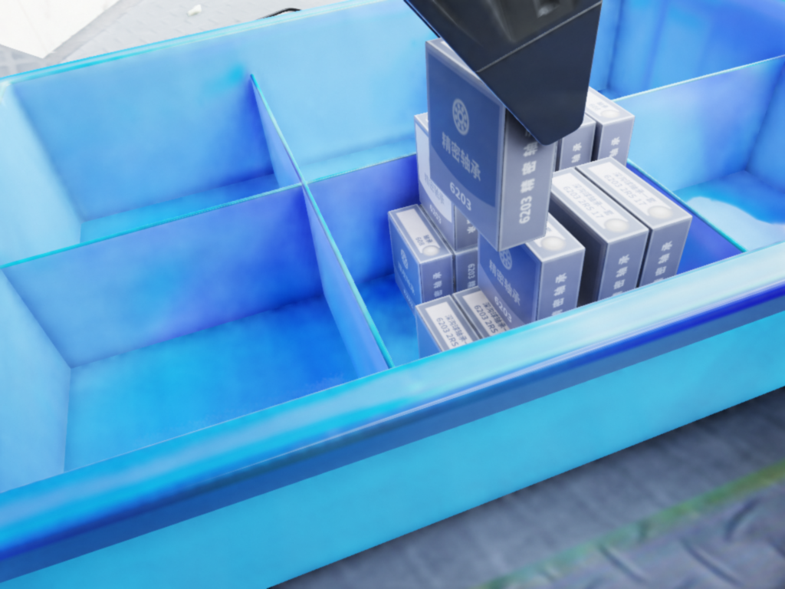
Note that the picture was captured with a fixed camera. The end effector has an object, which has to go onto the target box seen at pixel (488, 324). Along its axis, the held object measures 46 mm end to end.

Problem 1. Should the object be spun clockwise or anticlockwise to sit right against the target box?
clockwise
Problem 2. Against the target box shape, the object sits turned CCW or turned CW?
CCW
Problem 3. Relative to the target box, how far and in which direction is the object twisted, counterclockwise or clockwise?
It's twisted 3° counterclockwise.
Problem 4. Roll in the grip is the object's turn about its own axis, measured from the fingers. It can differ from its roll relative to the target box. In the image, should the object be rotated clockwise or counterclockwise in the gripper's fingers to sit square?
clockwise
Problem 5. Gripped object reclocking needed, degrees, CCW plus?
-7°
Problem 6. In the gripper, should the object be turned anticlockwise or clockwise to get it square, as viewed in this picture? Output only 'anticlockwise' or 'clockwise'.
clockwise
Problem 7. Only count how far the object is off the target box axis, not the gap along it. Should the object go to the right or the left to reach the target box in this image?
The right
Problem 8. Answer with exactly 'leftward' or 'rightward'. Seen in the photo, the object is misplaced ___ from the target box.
leftward
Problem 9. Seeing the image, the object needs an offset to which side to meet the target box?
The right
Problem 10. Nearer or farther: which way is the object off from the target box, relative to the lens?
Nearer
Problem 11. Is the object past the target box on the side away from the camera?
No
